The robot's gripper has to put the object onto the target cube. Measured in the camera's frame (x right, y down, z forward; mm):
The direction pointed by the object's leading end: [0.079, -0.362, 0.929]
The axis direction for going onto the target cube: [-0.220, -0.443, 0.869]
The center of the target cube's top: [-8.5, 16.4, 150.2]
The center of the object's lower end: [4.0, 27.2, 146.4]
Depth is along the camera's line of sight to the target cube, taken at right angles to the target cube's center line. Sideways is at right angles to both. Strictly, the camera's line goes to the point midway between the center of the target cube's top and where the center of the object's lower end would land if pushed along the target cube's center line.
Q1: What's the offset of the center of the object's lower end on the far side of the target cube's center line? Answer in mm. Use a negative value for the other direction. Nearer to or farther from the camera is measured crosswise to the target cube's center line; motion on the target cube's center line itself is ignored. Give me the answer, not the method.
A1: 10

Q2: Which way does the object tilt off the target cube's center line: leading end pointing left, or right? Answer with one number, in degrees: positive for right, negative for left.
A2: 15

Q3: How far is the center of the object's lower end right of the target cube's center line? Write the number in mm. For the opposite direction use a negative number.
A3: 8

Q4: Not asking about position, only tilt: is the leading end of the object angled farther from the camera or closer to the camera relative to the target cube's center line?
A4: farther
